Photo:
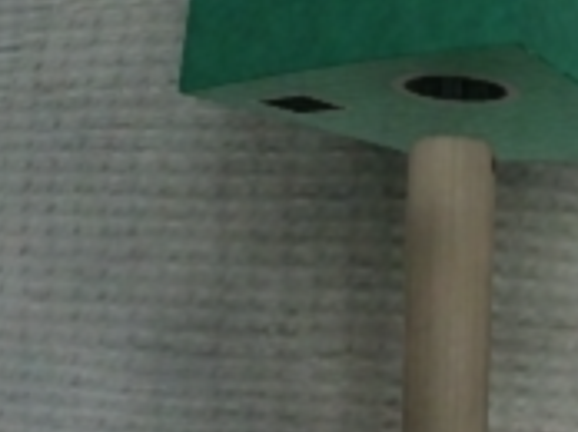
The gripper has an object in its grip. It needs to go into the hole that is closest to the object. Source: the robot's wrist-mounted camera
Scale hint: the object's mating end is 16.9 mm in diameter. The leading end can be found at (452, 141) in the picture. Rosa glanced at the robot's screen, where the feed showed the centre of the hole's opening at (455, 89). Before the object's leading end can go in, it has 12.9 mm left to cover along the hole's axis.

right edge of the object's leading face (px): (495, 142)
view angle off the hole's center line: 76.1°
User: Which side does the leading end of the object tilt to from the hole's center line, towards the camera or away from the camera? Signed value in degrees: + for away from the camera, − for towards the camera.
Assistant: -0.2
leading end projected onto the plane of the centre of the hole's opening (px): (457, 77)
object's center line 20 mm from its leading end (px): (449, 243)
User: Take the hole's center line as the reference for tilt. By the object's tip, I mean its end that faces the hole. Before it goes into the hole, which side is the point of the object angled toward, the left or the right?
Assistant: It's angled toward the left.
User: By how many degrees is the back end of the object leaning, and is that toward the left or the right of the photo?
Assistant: 3.2°, toward the right.
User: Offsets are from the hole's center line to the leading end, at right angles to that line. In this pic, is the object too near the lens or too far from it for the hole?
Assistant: Too near
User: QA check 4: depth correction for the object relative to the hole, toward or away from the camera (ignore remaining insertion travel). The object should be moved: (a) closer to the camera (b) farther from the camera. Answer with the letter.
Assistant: b
